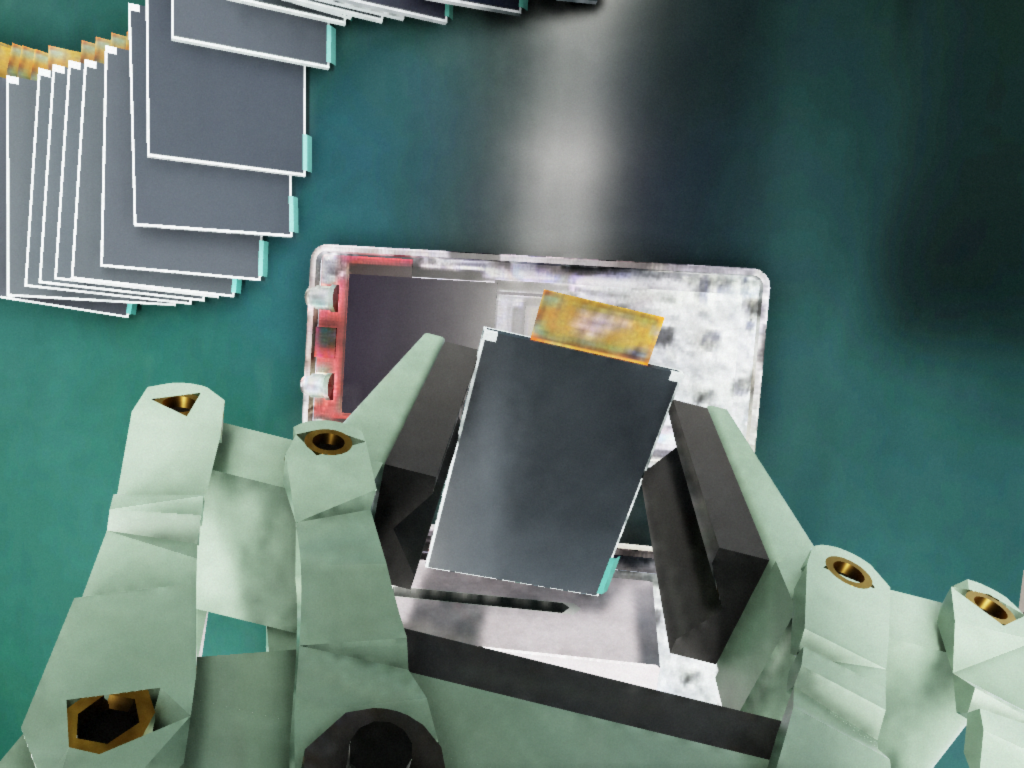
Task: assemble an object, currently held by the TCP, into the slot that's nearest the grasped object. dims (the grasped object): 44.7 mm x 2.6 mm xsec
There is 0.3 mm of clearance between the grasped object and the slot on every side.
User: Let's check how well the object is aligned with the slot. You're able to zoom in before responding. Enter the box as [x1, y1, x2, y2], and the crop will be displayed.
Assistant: [250, 120, 800, 670]
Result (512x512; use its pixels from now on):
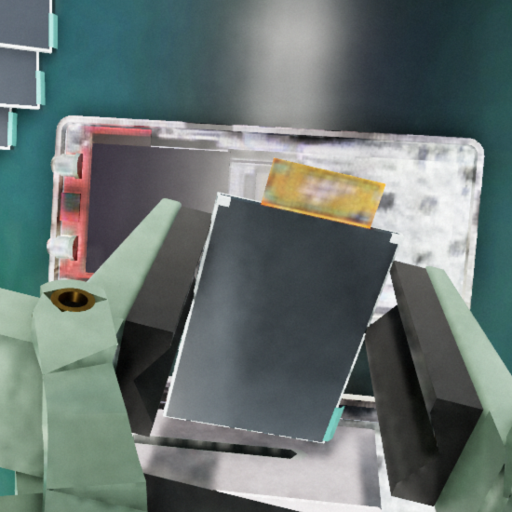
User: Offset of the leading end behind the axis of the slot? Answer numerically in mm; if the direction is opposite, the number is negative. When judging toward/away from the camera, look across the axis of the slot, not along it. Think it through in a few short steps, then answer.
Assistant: Leading end at x=248, y=430, slot at x=213, y=446
Gap along the axis ≈ 10.6 mm
Pushed straight in, it lands at x=247, y=459
Its miss has a component of 13.1 px toward the viewer
Scale that way ≈ 2.87 px/mm
Offset = 13.1 / 2.87 = 4.6 mm
Answer: -4.6
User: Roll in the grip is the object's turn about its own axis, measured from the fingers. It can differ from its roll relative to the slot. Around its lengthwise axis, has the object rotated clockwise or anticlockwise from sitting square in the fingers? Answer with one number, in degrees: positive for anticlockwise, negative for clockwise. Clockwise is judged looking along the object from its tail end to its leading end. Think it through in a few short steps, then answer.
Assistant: Across its leading end, its midline runs from x=162, y=416 to x=330, y=443
Square in the fingers, that would run from x=164, y=409 to x=332, y=450
So it's rolled about 7° anticlockwise
Answer: +7
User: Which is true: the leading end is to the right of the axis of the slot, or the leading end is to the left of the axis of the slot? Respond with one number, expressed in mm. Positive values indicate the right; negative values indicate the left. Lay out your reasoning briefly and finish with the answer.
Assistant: Leading end at x=248, y=430, slot at x=213, y=446
Gap along the axis ≈ 10.6 mm
Pushed straight in, it lands at x=247, y=459
Its miss has a component of 34.3 px to the right
Scale that way ≈ 3.73 px/mm
Offset = 34.3 / 3.73 = 9.2 mm
Answer: +9.2
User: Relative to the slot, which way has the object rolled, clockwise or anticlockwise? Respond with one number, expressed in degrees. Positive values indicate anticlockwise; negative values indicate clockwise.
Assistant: +9
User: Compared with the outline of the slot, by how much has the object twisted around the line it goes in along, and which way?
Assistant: Anticlockwise, 9°.
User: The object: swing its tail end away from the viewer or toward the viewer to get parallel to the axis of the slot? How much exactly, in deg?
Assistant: Toward, 5 degrees
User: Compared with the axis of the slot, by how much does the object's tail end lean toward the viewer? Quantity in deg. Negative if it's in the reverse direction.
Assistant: -5
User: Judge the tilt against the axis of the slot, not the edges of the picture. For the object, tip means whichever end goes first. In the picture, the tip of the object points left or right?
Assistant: left
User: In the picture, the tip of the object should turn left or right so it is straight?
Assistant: right
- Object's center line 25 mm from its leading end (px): x=272, y=349
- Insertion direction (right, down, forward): [-0.01, 0.88, 0.48]
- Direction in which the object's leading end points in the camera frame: [-0.23, 0.89, 0.39]
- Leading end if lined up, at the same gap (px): x=213, y=417
